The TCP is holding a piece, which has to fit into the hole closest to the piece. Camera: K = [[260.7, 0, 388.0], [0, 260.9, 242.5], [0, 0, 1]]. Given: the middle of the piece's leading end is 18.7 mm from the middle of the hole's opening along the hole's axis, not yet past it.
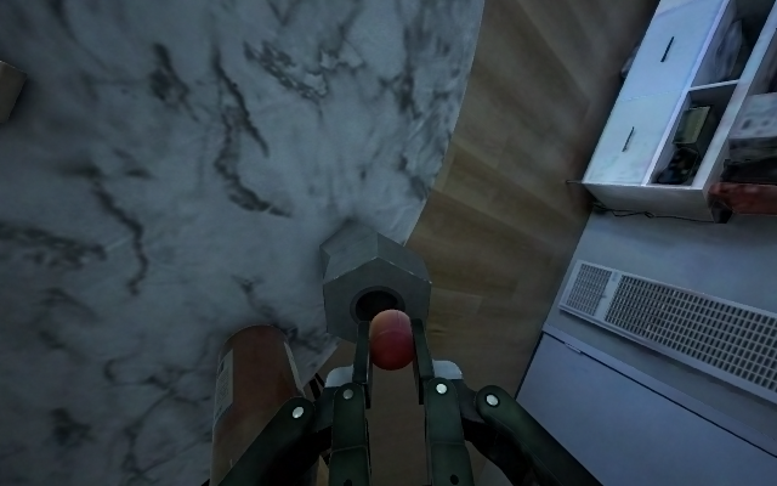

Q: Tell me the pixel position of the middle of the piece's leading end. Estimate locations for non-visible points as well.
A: (391, 328)
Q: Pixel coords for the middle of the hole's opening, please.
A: (377, 309)
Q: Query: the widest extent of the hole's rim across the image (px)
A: 45
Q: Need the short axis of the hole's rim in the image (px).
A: 36
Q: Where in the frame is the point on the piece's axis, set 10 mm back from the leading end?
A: (392, 339)
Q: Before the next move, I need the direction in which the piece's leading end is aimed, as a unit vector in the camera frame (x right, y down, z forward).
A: [-0.05, -0.28, 0.96]
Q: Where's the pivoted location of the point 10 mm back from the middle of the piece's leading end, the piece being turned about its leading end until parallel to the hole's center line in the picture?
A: (392, 342)
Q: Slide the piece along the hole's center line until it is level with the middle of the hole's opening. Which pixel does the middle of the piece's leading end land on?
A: (389, 307)
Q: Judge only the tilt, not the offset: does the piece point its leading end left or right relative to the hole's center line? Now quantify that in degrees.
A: 0°
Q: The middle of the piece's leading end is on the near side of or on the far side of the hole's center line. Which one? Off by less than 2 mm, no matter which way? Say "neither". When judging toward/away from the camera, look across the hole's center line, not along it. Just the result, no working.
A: neither
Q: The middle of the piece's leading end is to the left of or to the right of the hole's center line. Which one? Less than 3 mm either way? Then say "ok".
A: Right
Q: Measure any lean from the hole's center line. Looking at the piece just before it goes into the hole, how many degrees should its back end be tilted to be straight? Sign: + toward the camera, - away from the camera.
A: -9°
